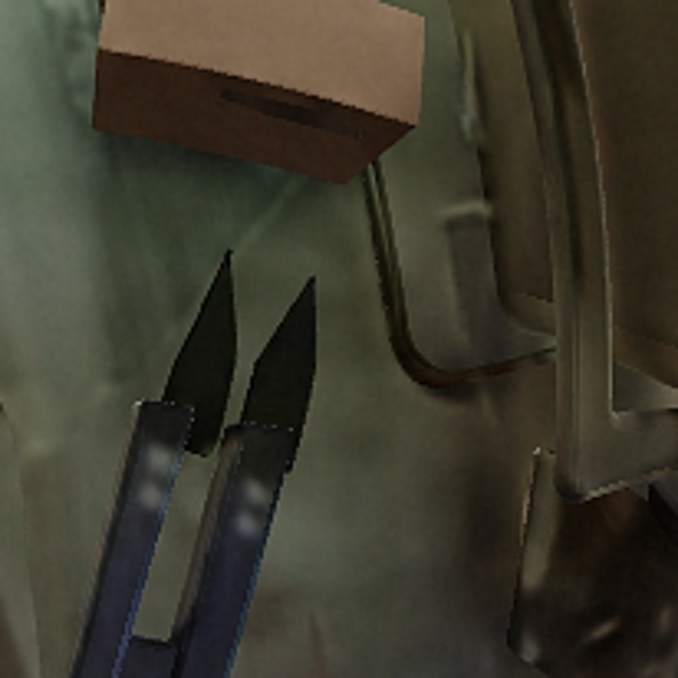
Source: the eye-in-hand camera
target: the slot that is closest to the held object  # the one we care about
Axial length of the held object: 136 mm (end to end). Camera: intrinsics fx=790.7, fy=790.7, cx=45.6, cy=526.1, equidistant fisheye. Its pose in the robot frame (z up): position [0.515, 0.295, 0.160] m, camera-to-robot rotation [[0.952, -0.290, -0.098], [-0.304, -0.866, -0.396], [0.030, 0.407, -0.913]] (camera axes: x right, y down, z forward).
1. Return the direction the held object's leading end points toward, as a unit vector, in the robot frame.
[0.53, 0.78, -0.34]
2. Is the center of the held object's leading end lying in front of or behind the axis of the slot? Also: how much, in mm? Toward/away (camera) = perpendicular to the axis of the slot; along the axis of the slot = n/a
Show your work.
Leading end at (271, 262), slot at (294, 113)
Gap along the axis ≈ 30.4 mm
Pushed straight in, it lands at (294, 96)
Its miss has a component of 17.2 px toward the viewer
Scale that way ≈ 2.35 px/mm
Offset = 17.2 / 2.35 = 7.3 mm
Answer: 7.3 mm in front
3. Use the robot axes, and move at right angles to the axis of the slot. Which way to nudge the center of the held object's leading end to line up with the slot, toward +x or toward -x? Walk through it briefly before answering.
Move to the right ≈ 0.4 mm, along [0.87, -0.38, 0.31]
Move away from the viewer ≈ 7.3 mm, along [0.16, -0.38, -0.91]
x: 0.4 × 0.87 + 7.3 × 0.16 = 1.5 mm
Answer: +x
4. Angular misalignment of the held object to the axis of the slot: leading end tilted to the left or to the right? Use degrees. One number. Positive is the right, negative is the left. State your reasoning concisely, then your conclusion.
Leading end at (271, 262)
50 mm back along its center line: (196, 563)
If it were straight, that would be at (216, 564)
The difference has a component of 18.8 px to the left
At about 6.26 px/mm, that's 18.8 / 6.26 = 3.0 mm
Its back end leans asin(3.0 / 50) = 3° that way, so its leading end points to the right
Answer: 3
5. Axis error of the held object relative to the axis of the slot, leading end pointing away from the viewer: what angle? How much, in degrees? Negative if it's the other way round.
6
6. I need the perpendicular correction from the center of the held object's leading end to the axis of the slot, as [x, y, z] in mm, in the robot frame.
[1.5, -2.9, -6.5]
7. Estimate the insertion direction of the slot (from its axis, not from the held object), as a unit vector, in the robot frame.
[0.46, 0.85, -0.27]
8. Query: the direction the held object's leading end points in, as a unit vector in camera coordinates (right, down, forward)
[0.26, -0.97, -0.05]
